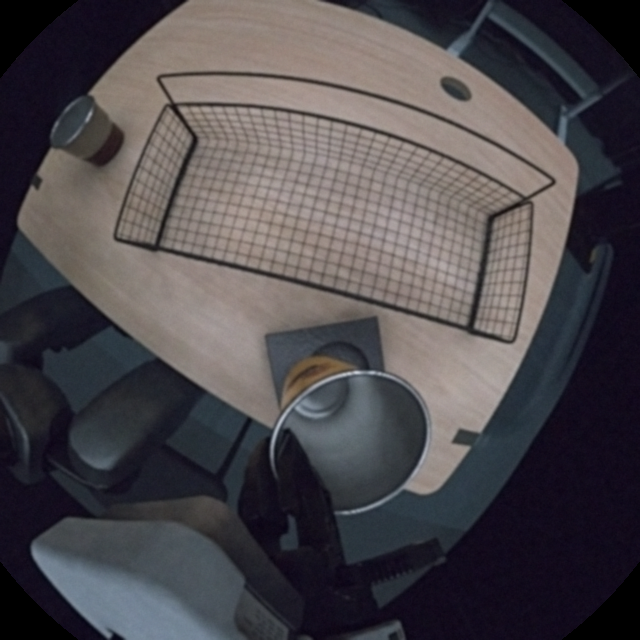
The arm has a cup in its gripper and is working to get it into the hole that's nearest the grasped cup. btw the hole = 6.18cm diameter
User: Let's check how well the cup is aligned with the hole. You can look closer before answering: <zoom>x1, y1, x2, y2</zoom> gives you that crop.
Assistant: <zoom>240, 300, 440, 500</zoom>
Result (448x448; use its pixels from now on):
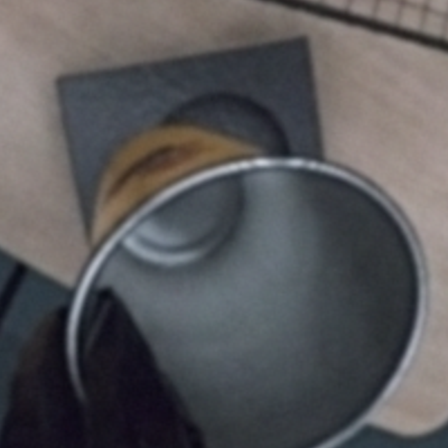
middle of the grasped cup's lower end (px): (175, 200)
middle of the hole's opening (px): (219, 164)
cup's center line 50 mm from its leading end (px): (202, 245)
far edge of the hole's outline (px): (233, 229)
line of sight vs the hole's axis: 15.5 deg
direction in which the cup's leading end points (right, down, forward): [-0.17, -0.04, 0.98]

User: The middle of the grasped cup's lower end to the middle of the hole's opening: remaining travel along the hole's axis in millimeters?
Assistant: Hard to tell from this far: roughly 17 to 44 mm. A closer look would settle it.
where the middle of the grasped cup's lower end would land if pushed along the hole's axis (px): (173, 182)

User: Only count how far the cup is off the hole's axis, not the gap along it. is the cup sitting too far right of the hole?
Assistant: no

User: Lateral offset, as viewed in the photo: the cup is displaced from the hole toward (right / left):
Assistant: Left

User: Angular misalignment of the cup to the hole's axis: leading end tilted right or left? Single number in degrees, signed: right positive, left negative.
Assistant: -8.3

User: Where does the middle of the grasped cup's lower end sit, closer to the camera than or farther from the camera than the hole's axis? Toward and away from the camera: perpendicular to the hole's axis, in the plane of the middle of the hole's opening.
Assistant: farther
